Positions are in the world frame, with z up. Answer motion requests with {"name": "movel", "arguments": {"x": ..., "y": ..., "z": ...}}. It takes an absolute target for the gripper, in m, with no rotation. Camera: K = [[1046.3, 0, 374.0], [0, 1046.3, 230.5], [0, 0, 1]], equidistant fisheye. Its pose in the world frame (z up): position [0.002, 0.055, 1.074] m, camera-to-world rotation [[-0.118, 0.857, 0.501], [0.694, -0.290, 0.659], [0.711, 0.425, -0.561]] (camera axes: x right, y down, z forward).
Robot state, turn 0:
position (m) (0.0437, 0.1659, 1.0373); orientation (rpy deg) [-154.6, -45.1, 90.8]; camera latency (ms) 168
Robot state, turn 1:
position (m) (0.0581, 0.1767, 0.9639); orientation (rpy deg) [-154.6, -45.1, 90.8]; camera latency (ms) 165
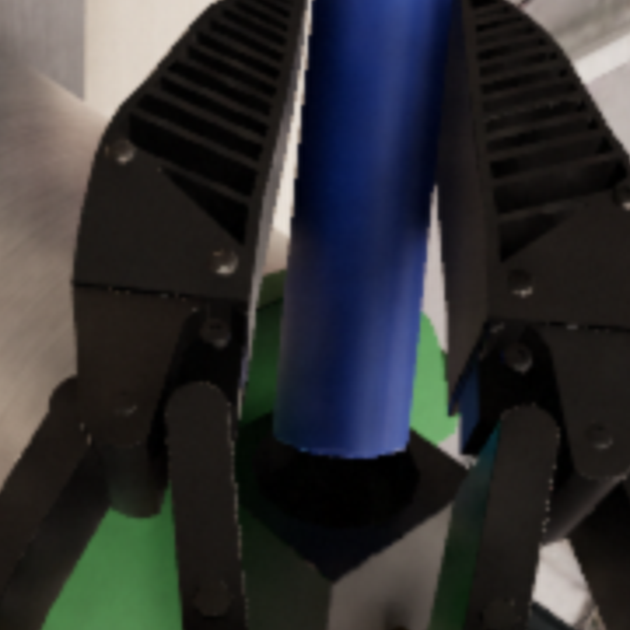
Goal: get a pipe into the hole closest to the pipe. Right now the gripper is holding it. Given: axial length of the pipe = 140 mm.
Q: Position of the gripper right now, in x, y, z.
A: (0.0581, 0.1767, 0.9639)
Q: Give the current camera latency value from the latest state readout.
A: 165 ms
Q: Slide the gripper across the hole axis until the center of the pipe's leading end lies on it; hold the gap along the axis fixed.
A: {"name": "movel", "arguments": {"x": 0.0581, "y": 0.1802, "z": 0.9612}}
